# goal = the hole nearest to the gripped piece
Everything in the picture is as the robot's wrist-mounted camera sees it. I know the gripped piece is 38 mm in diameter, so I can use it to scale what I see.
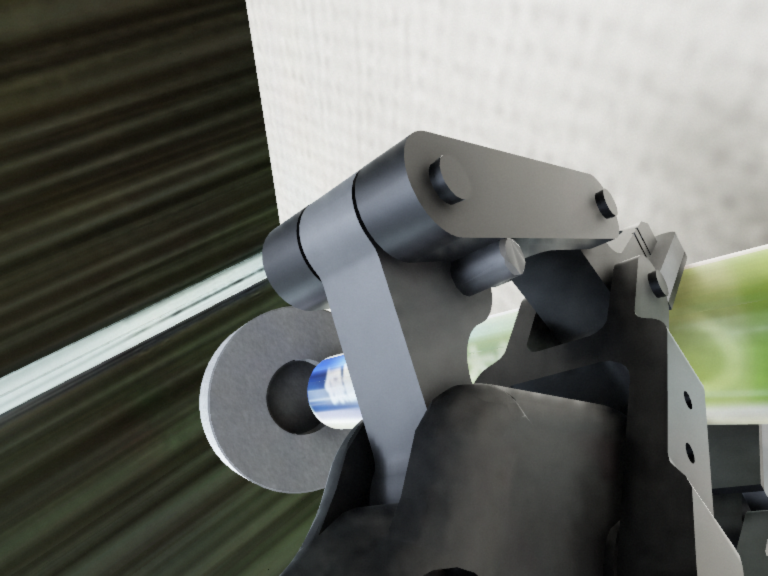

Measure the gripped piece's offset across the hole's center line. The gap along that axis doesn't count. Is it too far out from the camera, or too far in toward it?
Too far out from the camera, 18.0 mm.

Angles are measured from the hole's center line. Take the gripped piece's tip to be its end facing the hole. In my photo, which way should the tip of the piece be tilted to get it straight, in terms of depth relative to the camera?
Away from the camera

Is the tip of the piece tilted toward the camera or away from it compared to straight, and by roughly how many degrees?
Toward the camera, 7°

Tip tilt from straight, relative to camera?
7° toward the camera.

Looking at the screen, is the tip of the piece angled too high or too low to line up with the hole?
Too low

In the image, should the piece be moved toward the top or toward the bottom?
Bottom

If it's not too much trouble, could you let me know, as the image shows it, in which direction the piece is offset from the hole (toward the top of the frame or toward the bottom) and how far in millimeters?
Toward the top of the frame, 1.1 mm
